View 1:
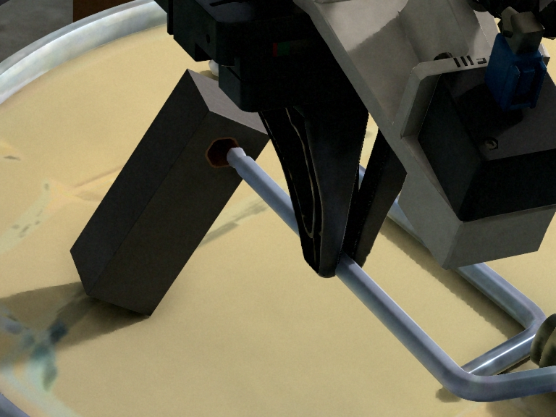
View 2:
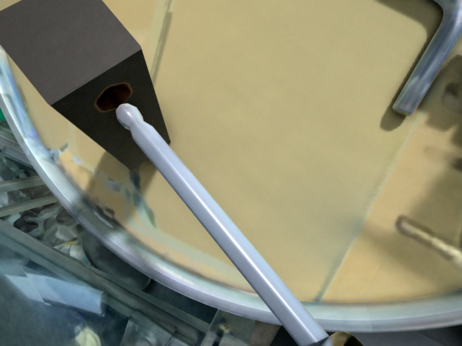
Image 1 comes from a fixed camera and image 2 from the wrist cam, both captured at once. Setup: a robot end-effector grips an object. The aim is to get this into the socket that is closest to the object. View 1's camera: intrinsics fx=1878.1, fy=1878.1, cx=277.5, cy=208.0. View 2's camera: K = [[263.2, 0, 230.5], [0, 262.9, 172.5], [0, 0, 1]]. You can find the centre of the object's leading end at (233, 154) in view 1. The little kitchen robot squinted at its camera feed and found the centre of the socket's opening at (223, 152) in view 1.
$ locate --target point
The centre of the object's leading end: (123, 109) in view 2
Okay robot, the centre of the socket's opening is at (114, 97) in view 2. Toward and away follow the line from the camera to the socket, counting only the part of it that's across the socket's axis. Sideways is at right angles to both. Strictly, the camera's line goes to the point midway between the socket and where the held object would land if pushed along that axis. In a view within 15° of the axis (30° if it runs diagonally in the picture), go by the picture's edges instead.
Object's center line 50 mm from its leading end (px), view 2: (234, 243)
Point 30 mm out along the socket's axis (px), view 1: (247, 199)
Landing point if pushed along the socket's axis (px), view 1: (227, 143)
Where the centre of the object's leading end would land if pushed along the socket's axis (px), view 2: (109, 92)
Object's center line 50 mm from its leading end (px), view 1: (289, 210)
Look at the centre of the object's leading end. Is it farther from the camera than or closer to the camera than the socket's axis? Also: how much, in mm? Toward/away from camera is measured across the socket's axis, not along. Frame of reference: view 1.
Closer, 2.4 mm
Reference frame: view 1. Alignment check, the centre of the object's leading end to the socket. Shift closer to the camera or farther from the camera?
Farther
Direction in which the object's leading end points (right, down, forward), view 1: [-0.39, -0.40, 0.83]
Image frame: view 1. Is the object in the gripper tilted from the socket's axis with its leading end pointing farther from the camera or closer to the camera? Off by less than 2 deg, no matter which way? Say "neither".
Farther
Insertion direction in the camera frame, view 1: [-0.30, -0.55, 0.77]
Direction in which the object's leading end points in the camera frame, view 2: [-0.65, -0.72, 0.24]
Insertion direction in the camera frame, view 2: [-0.64, -0.76, 0.06]
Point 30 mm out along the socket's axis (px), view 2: (175, 171)
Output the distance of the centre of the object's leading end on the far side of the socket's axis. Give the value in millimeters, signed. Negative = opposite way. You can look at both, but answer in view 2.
-3.7
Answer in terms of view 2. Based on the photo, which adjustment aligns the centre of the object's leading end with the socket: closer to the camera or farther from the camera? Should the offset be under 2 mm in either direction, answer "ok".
Farther
